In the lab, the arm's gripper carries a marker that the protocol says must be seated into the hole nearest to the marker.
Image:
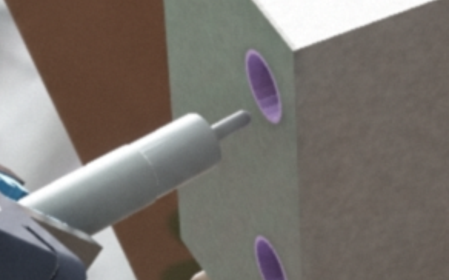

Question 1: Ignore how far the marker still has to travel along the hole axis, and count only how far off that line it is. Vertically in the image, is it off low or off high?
Low
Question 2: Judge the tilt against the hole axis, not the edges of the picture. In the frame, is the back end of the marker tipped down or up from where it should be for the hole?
down
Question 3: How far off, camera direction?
2.2 mm too far from the camera.
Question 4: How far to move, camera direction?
2.2 mm toward the camera.
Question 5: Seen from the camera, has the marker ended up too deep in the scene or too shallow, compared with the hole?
Too deep
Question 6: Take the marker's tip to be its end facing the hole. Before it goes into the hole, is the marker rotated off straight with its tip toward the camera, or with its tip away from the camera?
It's rotated with its tip away from the camera.
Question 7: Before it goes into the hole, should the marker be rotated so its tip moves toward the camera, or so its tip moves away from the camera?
It should be rotated so its tip moves toward the camera.
